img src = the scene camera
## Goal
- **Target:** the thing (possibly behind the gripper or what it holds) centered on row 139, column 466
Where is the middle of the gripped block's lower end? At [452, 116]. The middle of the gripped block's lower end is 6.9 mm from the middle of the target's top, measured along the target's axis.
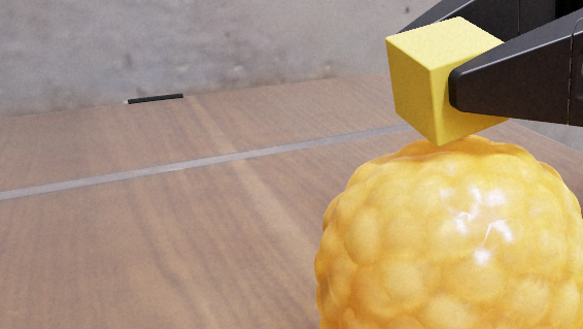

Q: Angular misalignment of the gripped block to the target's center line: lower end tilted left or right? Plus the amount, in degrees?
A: 2° right

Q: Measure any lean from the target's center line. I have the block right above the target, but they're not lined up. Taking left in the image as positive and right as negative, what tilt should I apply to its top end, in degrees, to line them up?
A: -2°

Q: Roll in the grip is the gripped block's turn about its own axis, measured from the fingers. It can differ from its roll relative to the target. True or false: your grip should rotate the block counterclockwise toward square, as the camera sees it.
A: True

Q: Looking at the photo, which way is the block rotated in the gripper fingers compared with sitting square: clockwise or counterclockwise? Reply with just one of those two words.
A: clockwise

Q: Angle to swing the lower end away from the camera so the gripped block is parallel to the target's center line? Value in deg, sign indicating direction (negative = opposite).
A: -15

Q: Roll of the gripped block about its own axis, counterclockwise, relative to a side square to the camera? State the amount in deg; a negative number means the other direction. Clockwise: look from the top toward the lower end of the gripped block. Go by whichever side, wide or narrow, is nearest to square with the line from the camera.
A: 28

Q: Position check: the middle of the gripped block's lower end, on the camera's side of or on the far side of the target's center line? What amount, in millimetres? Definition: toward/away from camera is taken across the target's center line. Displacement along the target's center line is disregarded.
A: 1.3 mm to the far side
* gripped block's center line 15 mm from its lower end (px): [448, 71]
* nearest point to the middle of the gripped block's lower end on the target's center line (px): [465, 117]
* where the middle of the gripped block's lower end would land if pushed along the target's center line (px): [453, 139]
